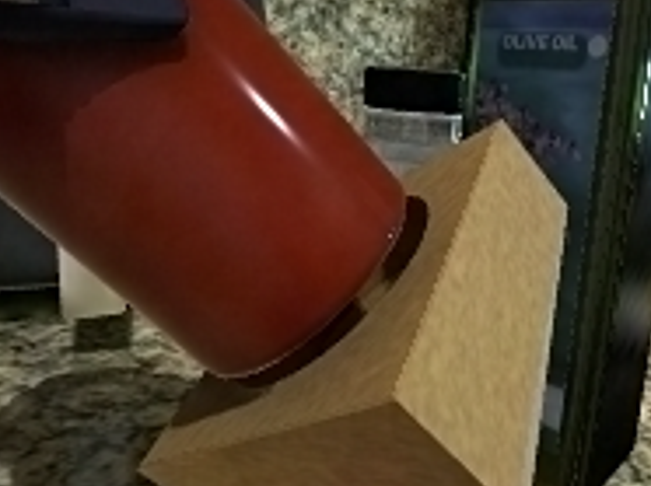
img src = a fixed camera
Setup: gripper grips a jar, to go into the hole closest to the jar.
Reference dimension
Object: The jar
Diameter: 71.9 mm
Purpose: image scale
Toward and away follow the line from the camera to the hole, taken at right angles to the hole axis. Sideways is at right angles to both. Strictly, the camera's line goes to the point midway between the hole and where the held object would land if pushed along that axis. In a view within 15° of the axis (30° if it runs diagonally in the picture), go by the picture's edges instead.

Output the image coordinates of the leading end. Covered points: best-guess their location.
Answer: [313, 278]
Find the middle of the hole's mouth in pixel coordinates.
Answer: [329, 282]
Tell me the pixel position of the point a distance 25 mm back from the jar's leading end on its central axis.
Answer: [250, 215]
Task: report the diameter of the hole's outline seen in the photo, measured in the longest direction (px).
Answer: 260 px
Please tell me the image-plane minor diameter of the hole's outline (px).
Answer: 83 px
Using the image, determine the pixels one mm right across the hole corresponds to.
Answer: 3.5
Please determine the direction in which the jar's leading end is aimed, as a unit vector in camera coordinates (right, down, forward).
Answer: [0.61, 0.71, 0.34]
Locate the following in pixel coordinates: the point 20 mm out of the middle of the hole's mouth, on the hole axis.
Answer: [282, 234]
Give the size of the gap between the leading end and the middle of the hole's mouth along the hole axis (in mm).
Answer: 5.7 mm
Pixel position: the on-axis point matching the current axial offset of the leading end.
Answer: [316, 269]
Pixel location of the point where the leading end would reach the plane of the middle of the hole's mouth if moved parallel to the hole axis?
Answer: [327, 291]
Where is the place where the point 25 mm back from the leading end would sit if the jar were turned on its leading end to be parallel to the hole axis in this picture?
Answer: [250, 214]
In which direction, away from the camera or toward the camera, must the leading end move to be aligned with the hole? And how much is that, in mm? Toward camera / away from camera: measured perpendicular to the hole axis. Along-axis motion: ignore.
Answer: Can't tell exactly from this view: somewhere between 1.0 mm away and 14.0 mm away. I'd look again from closer, or from another side.
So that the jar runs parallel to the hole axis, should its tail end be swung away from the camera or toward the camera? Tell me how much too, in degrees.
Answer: Away, 0.9°
